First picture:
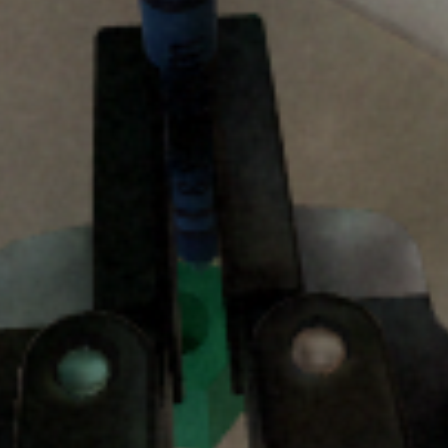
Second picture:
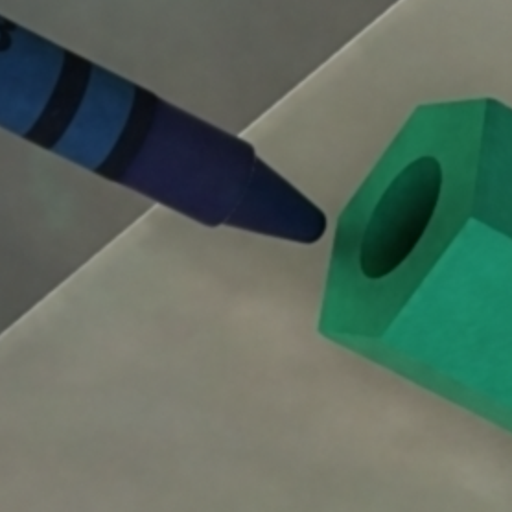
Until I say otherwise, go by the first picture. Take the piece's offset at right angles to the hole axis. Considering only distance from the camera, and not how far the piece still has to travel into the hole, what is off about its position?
It is too far from the camera
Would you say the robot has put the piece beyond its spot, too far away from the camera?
Yes
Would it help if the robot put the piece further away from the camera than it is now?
No
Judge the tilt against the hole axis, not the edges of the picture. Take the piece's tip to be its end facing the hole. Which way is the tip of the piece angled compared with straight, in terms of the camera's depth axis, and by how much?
Toward the camera, 2°
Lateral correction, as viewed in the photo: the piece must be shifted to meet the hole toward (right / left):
Left
